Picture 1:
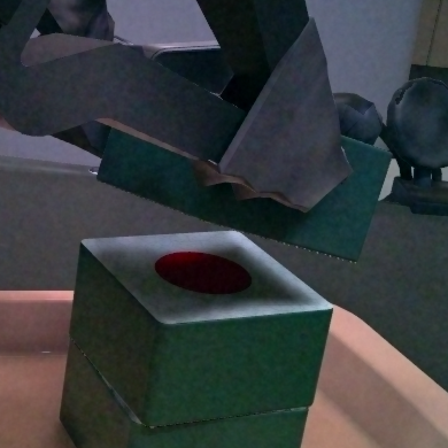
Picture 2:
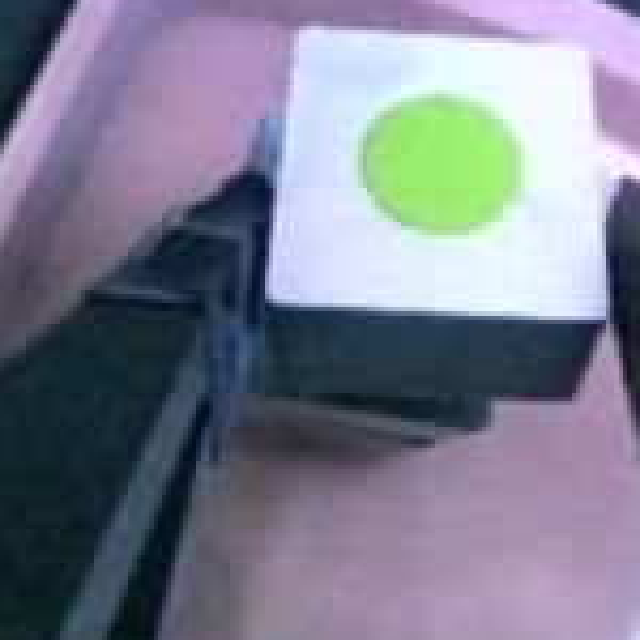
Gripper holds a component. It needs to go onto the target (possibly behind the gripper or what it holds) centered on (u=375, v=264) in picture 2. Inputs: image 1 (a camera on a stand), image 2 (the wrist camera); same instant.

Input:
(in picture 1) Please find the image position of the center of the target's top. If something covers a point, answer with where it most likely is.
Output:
(203,271)
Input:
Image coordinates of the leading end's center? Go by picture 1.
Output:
(222,222)
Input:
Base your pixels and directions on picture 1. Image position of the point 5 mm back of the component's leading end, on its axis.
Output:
(231,196)
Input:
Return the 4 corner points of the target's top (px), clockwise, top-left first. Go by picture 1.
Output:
(76,237), (238,227), (339,307), (160,323)
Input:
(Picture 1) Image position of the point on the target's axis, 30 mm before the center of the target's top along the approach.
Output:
(228,120)
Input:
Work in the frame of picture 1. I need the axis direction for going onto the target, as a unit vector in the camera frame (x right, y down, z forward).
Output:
[-0.12, 0.93, 0.35]
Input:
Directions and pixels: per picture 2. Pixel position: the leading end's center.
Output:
(426,254)
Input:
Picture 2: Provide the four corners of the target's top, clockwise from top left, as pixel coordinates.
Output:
(265,103), (523,158), (492,435), (205,385)
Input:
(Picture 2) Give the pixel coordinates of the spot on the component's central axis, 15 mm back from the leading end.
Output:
(436,190)
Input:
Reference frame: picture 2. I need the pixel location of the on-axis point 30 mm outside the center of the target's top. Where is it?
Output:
(429,214)
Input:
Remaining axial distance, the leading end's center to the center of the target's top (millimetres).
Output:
11.7 mm
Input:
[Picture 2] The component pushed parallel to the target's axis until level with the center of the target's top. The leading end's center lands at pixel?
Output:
(405,272)
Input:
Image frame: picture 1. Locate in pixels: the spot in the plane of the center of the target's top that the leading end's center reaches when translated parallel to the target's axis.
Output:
(212,280)
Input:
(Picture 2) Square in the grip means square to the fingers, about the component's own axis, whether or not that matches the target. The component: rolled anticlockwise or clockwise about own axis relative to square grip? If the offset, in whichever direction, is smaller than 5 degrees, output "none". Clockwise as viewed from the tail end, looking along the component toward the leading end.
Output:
none
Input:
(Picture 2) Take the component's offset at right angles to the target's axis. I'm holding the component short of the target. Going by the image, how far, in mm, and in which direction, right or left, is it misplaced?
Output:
4.2 mm, right
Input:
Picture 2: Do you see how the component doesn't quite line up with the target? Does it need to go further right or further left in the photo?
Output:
It needs to go further left.
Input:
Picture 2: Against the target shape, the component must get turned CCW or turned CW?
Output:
CW
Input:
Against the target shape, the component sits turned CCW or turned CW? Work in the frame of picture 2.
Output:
CCW
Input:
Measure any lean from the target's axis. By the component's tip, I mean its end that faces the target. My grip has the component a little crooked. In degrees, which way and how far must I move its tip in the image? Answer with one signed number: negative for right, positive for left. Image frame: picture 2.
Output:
9°
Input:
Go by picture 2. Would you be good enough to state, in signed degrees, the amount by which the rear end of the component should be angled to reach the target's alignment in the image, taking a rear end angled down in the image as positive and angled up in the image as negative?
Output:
+18°
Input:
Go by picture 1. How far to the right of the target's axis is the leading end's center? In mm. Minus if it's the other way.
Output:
2.0
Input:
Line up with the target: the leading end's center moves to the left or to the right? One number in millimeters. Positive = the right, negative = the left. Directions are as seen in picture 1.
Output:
-2.0
